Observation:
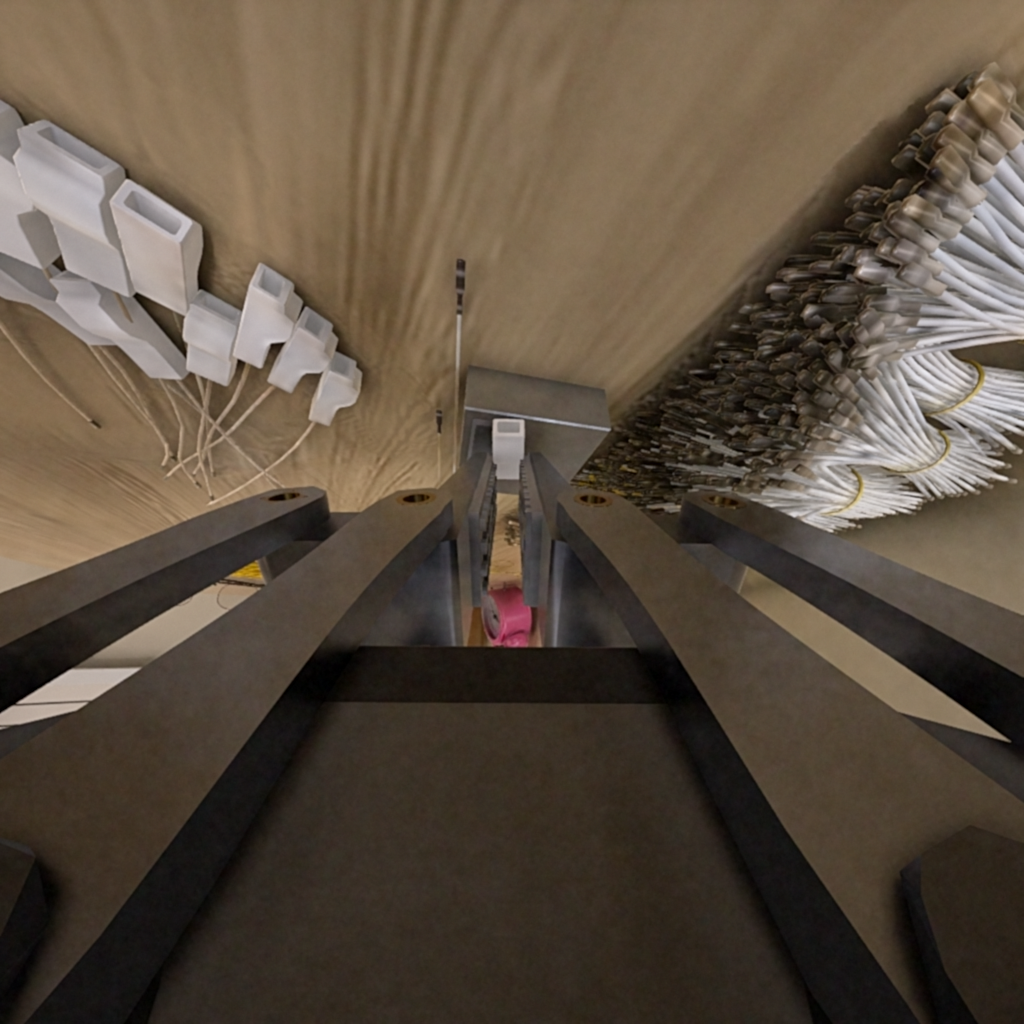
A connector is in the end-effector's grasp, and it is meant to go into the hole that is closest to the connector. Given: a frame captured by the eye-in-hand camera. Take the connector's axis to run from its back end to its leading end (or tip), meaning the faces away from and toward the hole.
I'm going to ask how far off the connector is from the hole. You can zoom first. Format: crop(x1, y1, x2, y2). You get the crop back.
crop(410, 310, 600, 500)
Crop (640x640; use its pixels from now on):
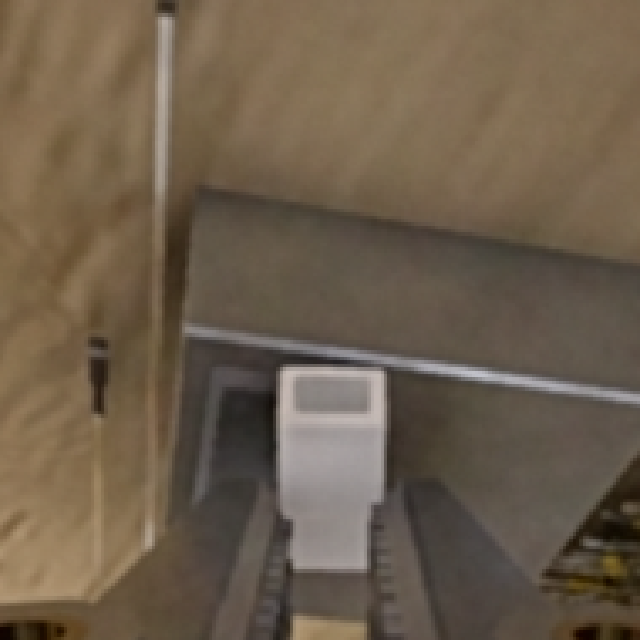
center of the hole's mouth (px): (269, 480)
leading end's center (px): (331, 452)
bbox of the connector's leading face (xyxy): [280, 364, 385, 522]
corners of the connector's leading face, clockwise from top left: (280, 364), (385, 366), (373, 522), (289, 521)
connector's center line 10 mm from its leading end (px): (330, 532)
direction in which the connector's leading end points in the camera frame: [0.01, -0.91, 0.41]
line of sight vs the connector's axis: 53 deg
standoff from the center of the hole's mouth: 3 mm
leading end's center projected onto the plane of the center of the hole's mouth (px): (332, 426)

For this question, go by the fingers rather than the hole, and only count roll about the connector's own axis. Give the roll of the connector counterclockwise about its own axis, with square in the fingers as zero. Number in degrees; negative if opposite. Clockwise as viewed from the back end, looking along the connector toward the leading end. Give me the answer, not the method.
0

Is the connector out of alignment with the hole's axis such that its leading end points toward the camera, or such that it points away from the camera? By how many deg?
0 deg

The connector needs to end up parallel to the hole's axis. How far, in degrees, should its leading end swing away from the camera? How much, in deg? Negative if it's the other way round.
0

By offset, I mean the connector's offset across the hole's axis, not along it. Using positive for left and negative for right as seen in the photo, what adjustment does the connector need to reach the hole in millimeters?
+7 mm

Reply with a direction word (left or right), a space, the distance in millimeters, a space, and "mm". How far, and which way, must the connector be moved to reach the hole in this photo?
left 7 mm

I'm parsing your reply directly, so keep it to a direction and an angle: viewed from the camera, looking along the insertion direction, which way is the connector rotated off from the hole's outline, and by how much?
counterclockwise 11°

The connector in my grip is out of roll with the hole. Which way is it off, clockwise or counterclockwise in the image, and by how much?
Counterclockwise, by 11°.

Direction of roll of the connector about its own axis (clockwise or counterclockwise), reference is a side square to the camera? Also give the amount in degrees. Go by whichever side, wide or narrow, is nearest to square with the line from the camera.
0 deg

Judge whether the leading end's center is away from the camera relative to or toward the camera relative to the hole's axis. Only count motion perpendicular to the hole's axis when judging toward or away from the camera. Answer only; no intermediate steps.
toward

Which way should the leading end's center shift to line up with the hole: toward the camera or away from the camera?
away
